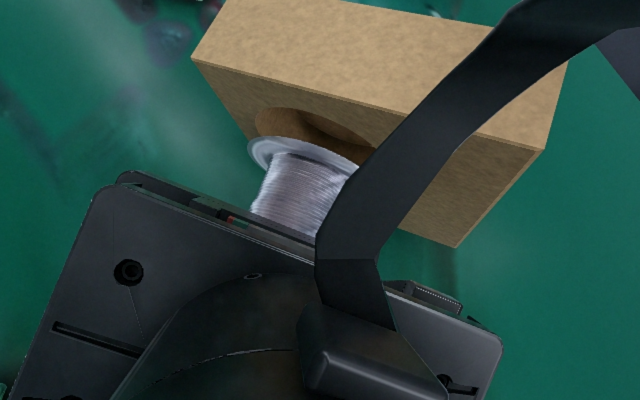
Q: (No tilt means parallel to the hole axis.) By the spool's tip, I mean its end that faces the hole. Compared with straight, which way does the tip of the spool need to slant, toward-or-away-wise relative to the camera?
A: Toward the camera
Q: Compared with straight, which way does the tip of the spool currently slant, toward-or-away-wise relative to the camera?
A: Away from the camera
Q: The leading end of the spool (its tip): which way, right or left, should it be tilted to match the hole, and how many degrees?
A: Right, 3.1°
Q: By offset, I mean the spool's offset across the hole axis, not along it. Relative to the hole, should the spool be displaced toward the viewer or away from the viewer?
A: Toward the viewer
